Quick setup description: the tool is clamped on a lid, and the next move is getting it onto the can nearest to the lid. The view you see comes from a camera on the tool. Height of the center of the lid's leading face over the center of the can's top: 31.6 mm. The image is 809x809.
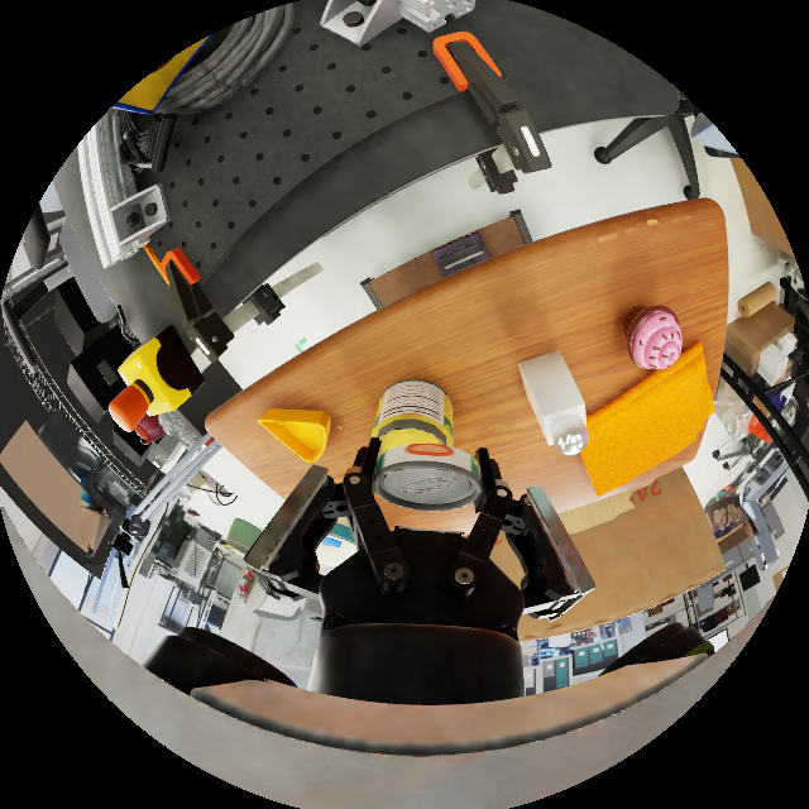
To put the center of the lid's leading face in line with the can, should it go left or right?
left
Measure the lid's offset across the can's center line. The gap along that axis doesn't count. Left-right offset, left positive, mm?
-12.7 mm
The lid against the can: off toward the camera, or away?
toward the camera
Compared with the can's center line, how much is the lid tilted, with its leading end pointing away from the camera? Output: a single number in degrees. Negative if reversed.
-9
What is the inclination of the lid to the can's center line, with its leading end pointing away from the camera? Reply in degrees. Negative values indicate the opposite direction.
-9
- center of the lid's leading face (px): (428, 471)
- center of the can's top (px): (410, 454)
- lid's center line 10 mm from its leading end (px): (427, 486)
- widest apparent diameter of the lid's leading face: 104 px
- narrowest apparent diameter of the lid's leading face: 49 px
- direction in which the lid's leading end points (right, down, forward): [0.11, -0.75, 0.65]
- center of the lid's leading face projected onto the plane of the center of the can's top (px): (430, 434)
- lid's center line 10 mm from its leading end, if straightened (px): (427, 485)
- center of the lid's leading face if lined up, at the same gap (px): (406, 489)
